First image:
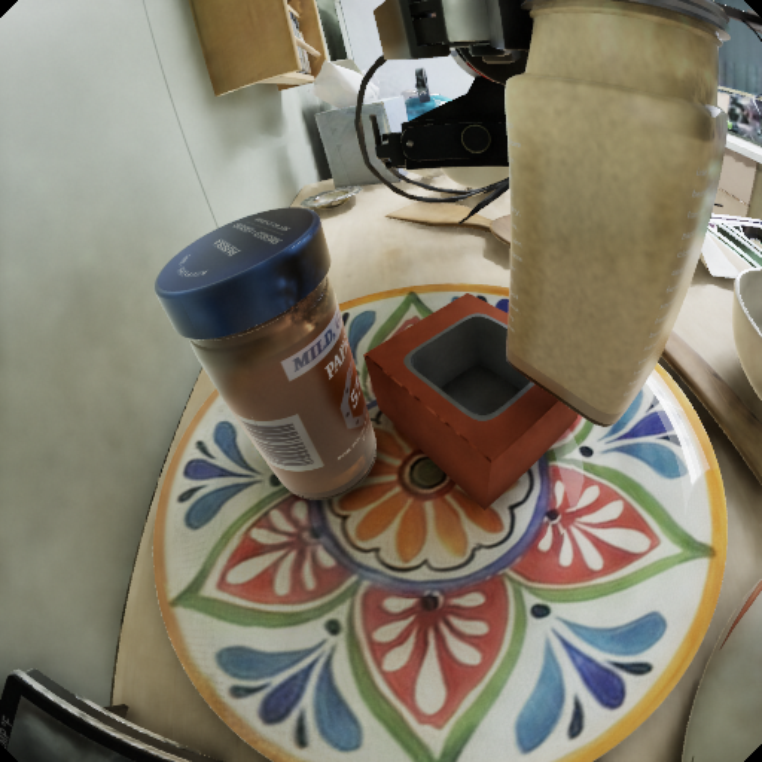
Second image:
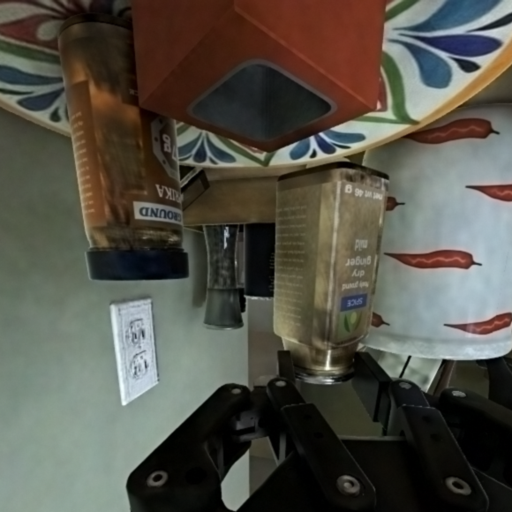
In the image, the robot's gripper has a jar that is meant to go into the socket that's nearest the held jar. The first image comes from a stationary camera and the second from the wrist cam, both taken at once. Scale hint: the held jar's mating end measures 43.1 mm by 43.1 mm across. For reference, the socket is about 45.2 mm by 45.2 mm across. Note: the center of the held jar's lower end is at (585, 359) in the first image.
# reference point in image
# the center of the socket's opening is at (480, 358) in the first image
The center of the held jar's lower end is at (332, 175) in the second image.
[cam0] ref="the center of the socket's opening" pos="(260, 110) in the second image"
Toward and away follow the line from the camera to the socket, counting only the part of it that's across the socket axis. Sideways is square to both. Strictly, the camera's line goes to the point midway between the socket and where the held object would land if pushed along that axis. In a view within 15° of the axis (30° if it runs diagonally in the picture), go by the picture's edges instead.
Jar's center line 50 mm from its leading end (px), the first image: (616, 218)
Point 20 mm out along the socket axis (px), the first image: (480, 318)
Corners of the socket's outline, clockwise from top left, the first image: (402, 360), (477, 312), (557, 358), (482, 422)
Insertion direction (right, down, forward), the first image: [0.18, 0.69, 0.70]
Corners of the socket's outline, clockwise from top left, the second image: (185, 112), (256, 57), (338, 108), (263, 142)
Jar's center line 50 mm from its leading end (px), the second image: (324, 277)
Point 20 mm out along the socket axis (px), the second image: (260, 163)
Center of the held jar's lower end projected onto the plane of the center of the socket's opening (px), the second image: (335, 131)
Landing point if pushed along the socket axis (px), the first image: (574, 397)

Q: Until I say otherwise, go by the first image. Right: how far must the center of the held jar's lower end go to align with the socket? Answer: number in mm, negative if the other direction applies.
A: -38.6

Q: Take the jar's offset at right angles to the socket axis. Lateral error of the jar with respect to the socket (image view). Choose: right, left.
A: Right

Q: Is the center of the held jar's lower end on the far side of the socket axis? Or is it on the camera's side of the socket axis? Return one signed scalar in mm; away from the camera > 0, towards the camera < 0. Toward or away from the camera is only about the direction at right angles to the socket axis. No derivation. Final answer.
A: -12.8

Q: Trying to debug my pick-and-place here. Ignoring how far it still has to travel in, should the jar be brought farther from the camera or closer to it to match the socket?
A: Farther

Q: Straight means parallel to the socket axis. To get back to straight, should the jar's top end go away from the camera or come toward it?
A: Away

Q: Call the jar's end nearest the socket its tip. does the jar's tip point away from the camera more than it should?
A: yes

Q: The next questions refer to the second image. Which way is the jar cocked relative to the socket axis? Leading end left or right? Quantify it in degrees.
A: Right, 1°

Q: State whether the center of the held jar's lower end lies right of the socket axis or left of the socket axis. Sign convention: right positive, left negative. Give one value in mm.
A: 33.3

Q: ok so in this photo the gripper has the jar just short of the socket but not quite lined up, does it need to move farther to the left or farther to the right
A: farther to the left
